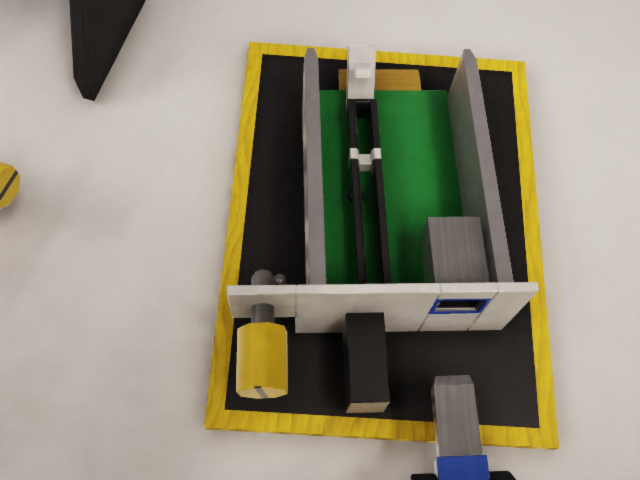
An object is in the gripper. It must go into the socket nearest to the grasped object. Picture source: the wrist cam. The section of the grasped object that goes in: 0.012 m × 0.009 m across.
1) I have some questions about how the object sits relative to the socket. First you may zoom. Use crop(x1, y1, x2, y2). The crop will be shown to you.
crop(380, 230, 630, 480)
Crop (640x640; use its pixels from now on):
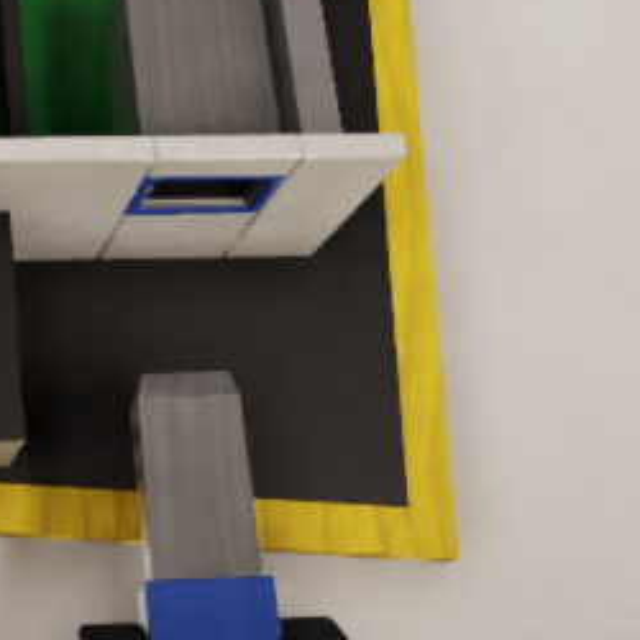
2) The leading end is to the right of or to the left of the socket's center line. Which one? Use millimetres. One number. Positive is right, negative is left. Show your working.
Leading end at (181, 379), socket at (203, 196)
Gap along the axis ≈ 21.4 mm
Pushed straight in, it lands at (161, 206)
Its miss has a component of 42.7 px left
Scale that way ≈ 8.34 px/mm
Offset = 42.7 / 8.34 = 5.1 mm
=> -5.1
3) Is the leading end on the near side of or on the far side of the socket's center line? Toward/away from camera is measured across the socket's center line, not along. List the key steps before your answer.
Leading end at (181, 379), socket at (203, 196)
Gap along the axis ≈ 21.4 mm
Pushed straight in, it lands at (161, 206)
Its miss has a component of 6.0 px to the far side
Scale that way ≈ 2.63 px/mm
Offset = 6.0 / 2.63 = 2.3 mm
=> Far side
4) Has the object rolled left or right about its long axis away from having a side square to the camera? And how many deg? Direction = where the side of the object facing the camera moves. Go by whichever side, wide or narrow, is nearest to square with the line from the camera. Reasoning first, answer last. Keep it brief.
Across its leading end, its midline runs from (134, 381) to (228, 377)
Square to the camera, that would run from (134, 382) to (229, 375)
So it's rolled about 6° right
=> 6° right
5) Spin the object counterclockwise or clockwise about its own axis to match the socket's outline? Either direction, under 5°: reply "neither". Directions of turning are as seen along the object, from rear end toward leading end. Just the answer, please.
Clockwise
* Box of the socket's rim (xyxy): [139, 180, 269, 211]
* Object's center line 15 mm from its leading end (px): (195, 510)
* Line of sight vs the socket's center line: 71°
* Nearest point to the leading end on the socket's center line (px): (225, 371)
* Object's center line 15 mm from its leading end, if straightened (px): (196, 510)
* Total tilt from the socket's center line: 1°
